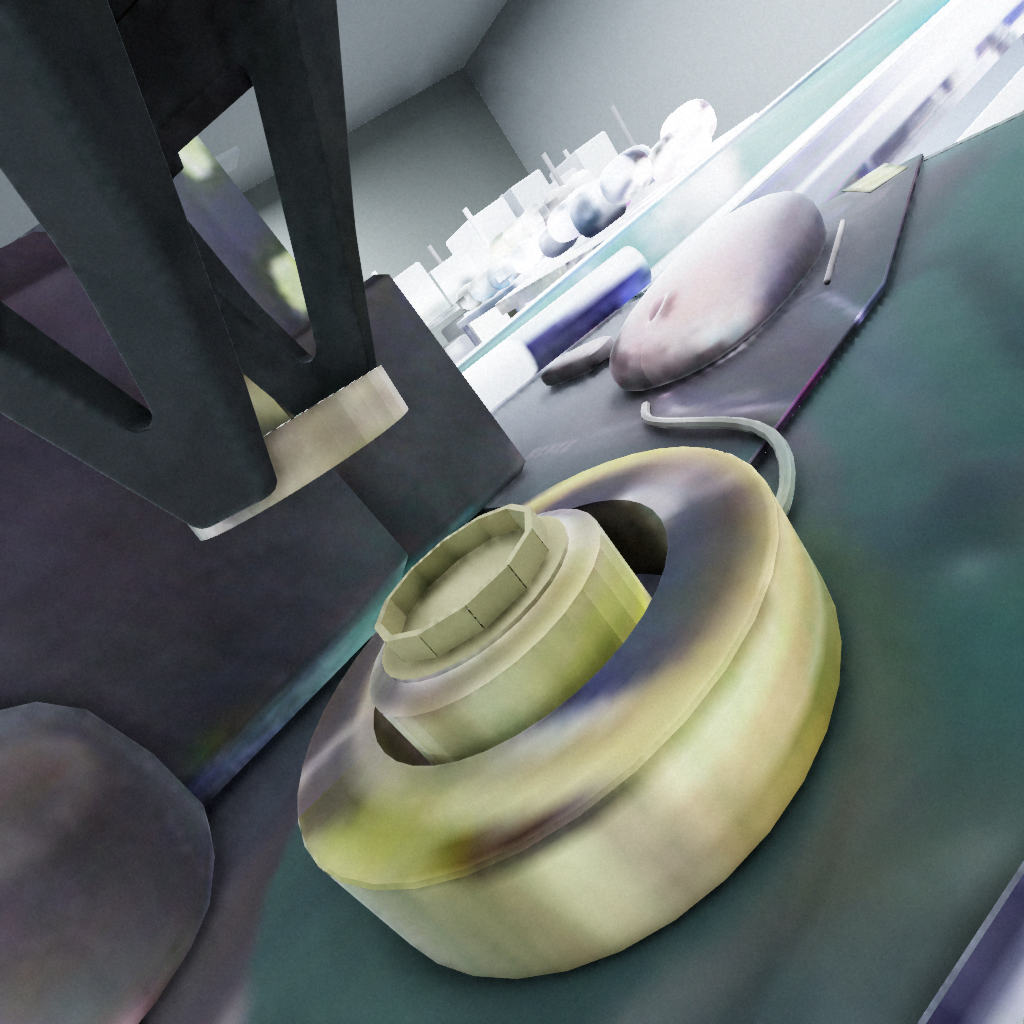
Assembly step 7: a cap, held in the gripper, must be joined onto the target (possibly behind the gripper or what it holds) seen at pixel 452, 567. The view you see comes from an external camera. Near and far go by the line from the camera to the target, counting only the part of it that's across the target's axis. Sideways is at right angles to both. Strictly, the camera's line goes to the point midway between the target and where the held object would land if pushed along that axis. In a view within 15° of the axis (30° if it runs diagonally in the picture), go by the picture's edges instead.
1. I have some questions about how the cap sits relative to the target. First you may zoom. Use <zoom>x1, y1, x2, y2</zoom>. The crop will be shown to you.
<zoom>90, 200, 680, 790</zoom>
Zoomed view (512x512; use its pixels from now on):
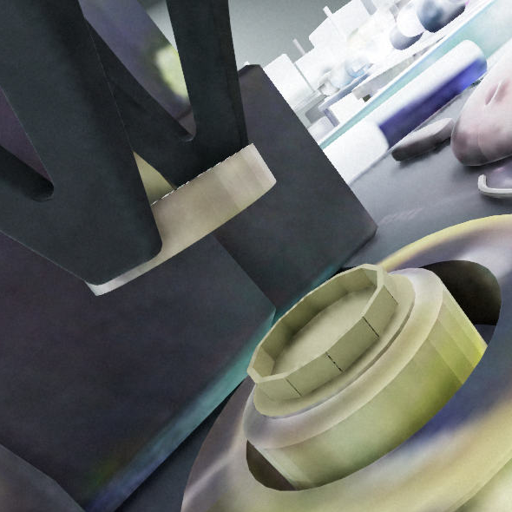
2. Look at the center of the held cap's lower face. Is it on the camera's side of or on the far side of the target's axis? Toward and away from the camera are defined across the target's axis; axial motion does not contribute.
Far side
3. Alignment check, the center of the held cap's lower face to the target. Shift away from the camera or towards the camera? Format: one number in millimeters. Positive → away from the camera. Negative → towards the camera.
-7.7
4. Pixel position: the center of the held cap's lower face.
(188, 234)
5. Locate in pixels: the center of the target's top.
(314, 319)
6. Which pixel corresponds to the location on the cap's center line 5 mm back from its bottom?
(173, 212)
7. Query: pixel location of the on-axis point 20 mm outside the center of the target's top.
(250, 242)
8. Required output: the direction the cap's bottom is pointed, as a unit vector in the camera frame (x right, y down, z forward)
[0.49, 0.81, 0.30]
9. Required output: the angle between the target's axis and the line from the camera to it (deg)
71°
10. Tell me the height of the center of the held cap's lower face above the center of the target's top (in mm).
27.6 mm
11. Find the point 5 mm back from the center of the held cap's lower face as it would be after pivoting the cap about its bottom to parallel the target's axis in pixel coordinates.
(171, 214)
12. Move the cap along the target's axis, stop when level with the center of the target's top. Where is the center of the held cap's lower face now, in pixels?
(277, 335)
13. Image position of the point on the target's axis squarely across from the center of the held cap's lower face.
(223, 210)
